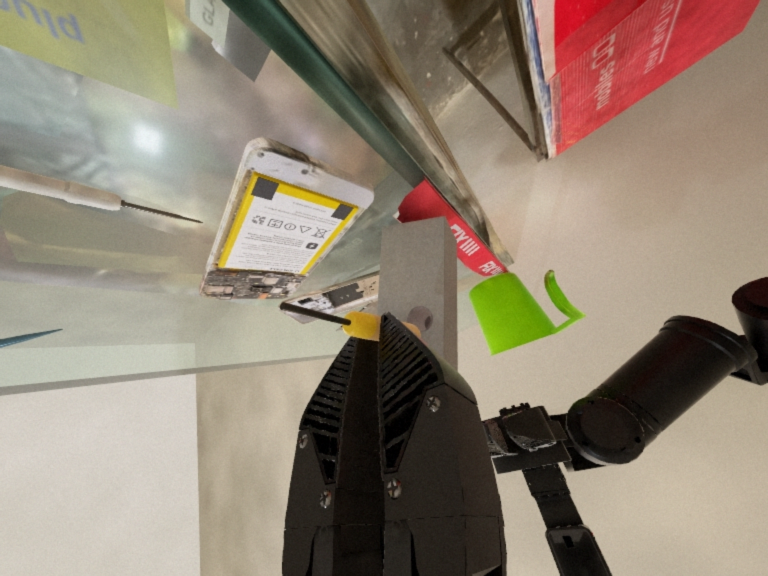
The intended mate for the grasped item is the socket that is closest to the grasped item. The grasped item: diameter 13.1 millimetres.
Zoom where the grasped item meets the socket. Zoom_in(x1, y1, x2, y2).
zoom_in(380, 290, 480, 390)
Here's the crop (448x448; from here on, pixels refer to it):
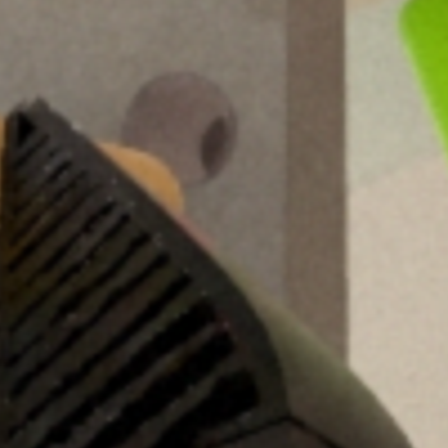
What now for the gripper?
Tilt the grasped item's back end 8° towards the camera, pivoting on its leading end. Move the grasped item 11.5 mm up in the image and 4.2 mm away from the camera. Then guide it straight in.
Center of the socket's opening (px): [178, 130]
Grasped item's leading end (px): [150, 202]
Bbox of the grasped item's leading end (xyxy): [116, 164, 185, 240]
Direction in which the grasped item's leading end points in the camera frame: [0.55, 0.24, 0.80]
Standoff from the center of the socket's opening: 17.2 mm
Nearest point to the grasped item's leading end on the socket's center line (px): [141, 117]
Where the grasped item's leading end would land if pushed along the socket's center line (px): [187, 208]
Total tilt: 8°
